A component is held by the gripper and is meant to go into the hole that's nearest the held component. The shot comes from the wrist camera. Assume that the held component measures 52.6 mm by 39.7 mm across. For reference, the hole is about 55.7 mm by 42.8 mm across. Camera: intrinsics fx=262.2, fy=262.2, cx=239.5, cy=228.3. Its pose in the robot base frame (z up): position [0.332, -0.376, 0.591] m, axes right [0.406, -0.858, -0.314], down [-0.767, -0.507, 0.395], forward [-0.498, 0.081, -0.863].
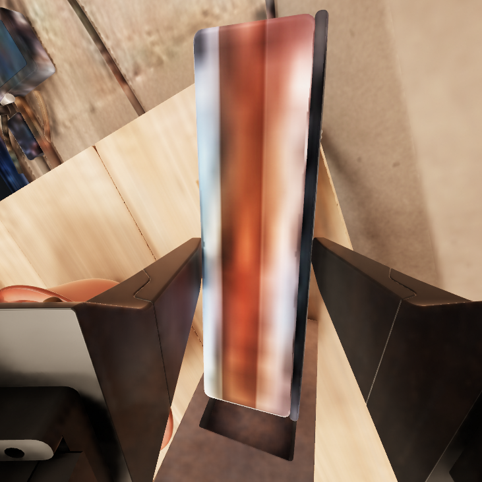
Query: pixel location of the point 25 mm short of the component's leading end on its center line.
[263, 320]
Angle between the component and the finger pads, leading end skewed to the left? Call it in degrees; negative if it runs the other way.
0.2
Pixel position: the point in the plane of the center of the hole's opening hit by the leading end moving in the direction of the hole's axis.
[259, 384]
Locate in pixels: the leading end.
[262, 364]
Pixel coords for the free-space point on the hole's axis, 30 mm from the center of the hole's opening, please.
[263, 344]
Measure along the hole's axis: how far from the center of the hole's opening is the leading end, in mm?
15.9 mm
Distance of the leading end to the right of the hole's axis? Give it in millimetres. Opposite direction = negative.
0.8
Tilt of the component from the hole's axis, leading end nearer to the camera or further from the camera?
nearer
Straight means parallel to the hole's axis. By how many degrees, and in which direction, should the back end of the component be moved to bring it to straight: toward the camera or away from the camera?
11.1°, toward the camera
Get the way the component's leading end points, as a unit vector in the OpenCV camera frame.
[-0.01, 0.97, 0.24]
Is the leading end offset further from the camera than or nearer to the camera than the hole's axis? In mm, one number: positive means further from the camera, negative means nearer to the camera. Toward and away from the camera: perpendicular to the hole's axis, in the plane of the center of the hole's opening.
0.2
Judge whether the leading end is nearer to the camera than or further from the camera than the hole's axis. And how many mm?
0.2 mm further
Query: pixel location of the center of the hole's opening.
[257, 384]
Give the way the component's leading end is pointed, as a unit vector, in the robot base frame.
[-0.87, -0.47, 0.18]
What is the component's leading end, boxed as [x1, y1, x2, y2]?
[204, 327, 305, 423]
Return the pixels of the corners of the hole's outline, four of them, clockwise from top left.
[234, 334], [302, 353], [293, 462], [198, 426]
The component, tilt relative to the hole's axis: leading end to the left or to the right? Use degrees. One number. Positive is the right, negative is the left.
5.8
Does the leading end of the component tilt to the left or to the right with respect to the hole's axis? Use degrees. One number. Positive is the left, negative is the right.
-5.8
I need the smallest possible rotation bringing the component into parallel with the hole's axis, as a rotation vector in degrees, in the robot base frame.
[4, -10, -7]
